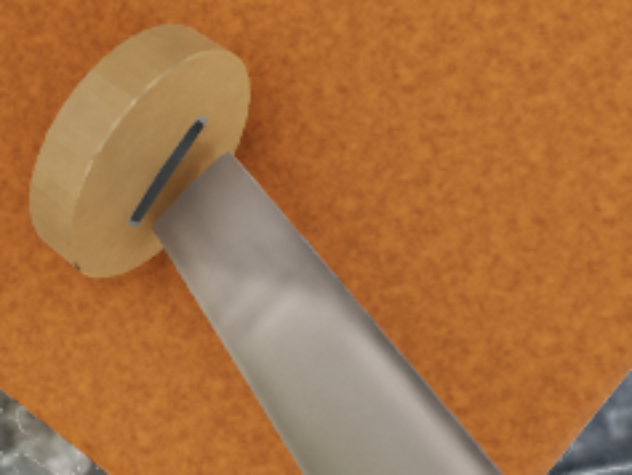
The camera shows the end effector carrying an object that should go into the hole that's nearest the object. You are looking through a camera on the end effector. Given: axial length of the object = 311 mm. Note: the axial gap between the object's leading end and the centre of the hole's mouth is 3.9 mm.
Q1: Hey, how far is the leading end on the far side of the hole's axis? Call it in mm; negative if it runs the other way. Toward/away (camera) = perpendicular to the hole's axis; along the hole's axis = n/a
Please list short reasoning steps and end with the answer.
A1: Leading end at (192, 192), hole at (166, 171)
Gap along the axis ≈ 3.9 mm
Pushed straight in, it lands at (180, 184)
Its miss has a component of 19.3 px further from the camera
Scale that way ≈ 1.71 px/mm
Offset = 19.3 / 1.71 = 11.3 mm
Answer: 11.3
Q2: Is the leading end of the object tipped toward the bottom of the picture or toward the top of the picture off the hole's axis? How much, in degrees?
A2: up, 12°
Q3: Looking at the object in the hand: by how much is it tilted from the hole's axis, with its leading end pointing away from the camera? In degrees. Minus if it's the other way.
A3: 26
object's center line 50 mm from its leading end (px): (281, 319)
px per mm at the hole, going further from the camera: 1.8
